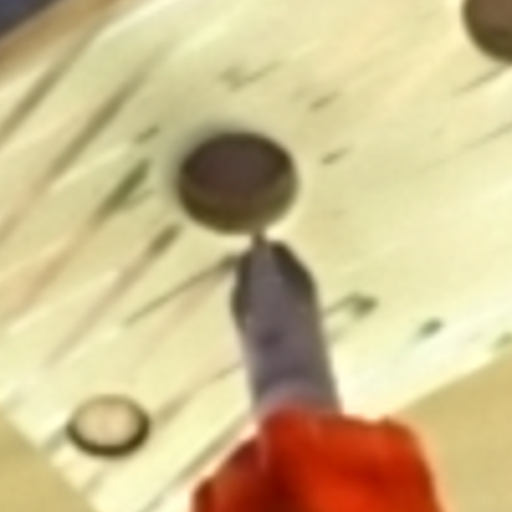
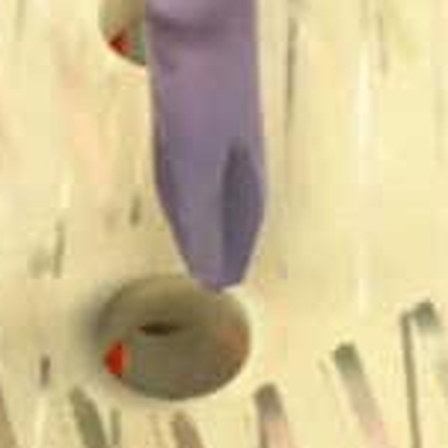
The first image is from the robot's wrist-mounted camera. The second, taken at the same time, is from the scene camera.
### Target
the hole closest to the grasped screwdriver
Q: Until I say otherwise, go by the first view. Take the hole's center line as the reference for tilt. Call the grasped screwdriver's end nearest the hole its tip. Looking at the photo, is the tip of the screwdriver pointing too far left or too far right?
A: It's pointing too far left.

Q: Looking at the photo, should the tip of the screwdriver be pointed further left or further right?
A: It should be pointed further right.

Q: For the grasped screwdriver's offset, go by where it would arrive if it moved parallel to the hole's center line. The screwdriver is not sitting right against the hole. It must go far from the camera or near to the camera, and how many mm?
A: Near to the camera, by 3.2 mm.

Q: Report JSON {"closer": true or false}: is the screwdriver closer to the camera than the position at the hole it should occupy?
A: {"closer": false}

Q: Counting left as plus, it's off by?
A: -1.9 mm

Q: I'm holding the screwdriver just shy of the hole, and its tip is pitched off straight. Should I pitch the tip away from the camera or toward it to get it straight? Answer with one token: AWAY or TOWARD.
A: TOWARD

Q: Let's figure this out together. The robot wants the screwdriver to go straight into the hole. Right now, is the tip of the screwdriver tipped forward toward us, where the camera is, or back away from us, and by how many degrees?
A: Back away from us, 7.0 degrees.
